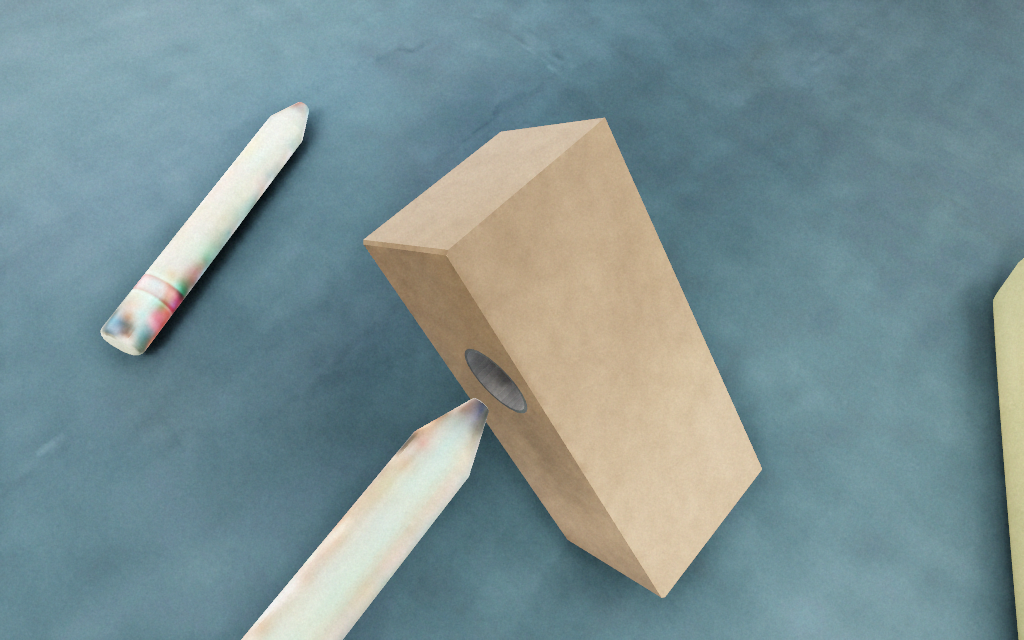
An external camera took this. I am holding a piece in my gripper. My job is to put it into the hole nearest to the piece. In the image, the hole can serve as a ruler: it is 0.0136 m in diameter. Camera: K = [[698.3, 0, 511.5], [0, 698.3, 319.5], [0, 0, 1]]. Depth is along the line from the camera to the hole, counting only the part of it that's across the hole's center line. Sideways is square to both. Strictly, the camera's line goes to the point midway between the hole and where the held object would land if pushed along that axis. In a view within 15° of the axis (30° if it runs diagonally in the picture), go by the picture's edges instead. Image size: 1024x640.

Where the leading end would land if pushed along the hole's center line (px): (496, 388)
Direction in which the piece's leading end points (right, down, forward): [0.60, -0.72, 0.35]
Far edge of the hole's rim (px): (487, 389)
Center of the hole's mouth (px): (495, 381)
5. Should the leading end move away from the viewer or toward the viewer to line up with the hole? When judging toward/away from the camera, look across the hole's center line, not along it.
Toward
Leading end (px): (481, 404)
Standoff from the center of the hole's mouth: 3.9 mm
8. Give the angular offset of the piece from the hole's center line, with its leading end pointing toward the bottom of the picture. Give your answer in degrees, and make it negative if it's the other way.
-6.6
